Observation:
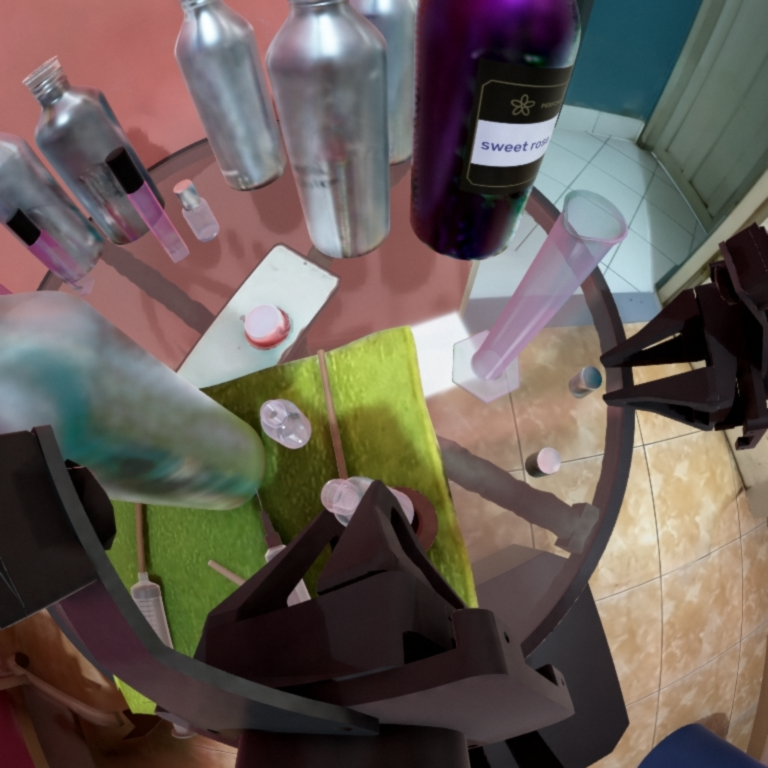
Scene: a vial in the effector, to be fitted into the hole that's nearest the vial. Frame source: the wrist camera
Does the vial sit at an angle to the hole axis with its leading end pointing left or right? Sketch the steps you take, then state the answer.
Leading end at [394, 514]
50 mm back along its center line: [335, 495]
If it were straight, that would be at [395, 516]
The difference has a component of 60.8 px left
At about 2.64 px/mm, that's 60.8 / 2.64 = 23.0 mm
Its rear end leans asin(23.0 / 50) = 27° that way, so its leading end points right
Final answer: Right
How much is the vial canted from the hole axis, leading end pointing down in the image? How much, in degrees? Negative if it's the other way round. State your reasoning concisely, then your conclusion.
Leading end at [394, 514]
50 mm back along its center line: [335, 495]
If it were straight, that would be at [395, 516]
The difference has a component of 20.7 px up in the image
At about 2.6 px/mm, that's 20.7 / 2.6 = 8.0 mm
Its rear end leans asin(8.0 / 50) = 9° that way, so its leading end points down in the image
Final answer: 9
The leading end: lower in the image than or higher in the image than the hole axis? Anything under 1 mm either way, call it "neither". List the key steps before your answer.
Leading end at [394, 514], hole at [399, 524]
Gap along the axis ≈ 6.7 mm
Pushed straight in, it lands at [394, 514]
Its miss has a component of 10.6 px up in the image
Scale that way ≈ 1.9 px/mm
Offset = 10.6 / 1.9 = 5.6 mm
Final answer: Higher
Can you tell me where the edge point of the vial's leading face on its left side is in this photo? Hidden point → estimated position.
[374, 516]
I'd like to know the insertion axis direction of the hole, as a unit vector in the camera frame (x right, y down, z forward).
[0.02, 0.33, 0.94]
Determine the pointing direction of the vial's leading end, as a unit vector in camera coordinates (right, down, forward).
[0.48, 0.43, 0.76]
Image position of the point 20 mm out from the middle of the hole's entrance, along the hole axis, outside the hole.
[399, 526]
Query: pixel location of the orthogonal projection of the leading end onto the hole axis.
[399, 525]
